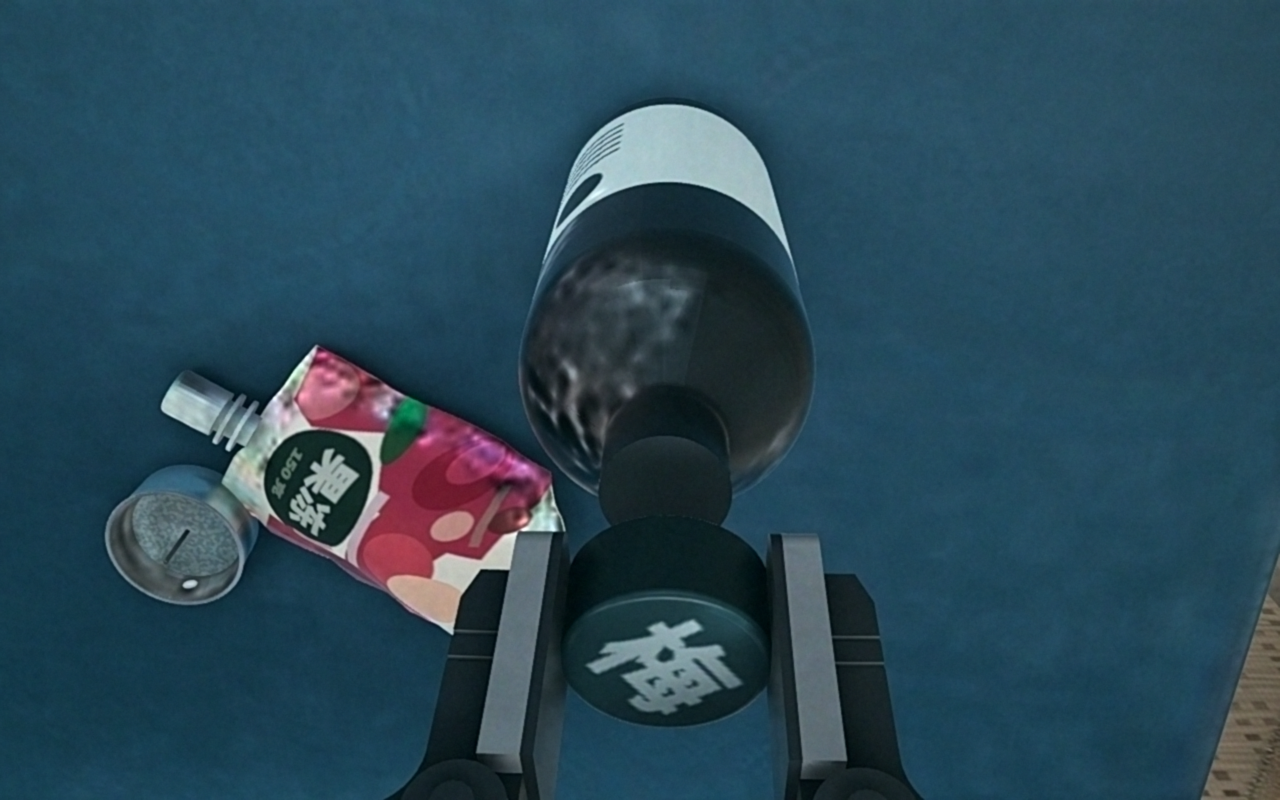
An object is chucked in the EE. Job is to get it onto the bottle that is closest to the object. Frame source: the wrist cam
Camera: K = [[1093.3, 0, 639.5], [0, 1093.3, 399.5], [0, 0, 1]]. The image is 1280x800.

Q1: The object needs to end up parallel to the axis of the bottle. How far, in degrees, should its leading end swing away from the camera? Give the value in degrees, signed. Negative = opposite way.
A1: 12

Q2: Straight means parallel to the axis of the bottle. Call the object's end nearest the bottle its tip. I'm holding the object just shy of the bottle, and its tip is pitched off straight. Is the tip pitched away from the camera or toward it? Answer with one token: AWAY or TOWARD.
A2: TOWARD

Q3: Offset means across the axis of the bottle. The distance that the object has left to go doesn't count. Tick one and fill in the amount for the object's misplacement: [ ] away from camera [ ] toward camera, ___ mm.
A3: Toward camera, 6 mm

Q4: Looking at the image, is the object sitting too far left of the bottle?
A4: No

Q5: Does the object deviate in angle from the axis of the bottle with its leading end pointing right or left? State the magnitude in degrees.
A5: 0 deg

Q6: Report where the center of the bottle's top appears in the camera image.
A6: (665, 494)

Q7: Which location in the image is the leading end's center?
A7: (667, 585)

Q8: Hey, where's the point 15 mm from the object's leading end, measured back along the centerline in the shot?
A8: (666, 668)

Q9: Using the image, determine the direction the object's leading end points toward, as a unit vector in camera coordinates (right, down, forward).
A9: [0.04, -0.63, 0.78]

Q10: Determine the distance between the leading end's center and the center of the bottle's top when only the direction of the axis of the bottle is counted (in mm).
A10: 35 mm

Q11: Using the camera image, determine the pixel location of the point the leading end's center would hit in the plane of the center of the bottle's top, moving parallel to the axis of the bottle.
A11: (669, 465)
